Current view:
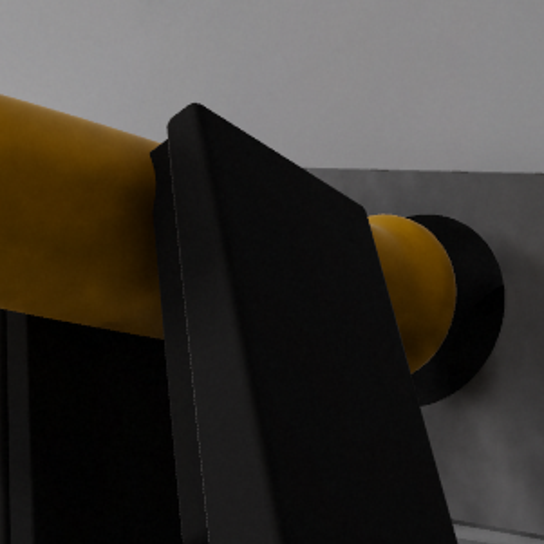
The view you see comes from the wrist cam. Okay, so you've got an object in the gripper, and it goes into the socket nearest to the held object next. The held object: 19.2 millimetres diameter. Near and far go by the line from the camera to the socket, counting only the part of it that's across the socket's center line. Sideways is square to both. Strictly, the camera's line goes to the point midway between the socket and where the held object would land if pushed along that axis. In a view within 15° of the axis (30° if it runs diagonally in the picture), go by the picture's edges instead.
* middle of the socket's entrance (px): [413, 309]
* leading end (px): [389, 301]
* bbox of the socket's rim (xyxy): [329, 214, 504, 407]
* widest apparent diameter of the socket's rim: 198 px
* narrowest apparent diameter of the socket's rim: 169 px
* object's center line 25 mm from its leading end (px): [252, 266]
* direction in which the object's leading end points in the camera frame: [0.66, 0.15, 0.74]
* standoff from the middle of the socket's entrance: 0.0053 m
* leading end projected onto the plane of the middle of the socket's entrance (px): [412, 311]
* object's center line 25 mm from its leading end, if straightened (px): [269, 245]
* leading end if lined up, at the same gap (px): [391, 299]
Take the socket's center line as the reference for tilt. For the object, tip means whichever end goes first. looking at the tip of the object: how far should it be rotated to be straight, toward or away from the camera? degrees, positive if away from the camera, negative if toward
+2°
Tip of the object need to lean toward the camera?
No
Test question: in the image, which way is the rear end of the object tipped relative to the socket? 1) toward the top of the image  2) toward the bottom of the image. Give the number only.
2
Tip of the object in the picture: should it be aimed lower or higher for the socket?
lower
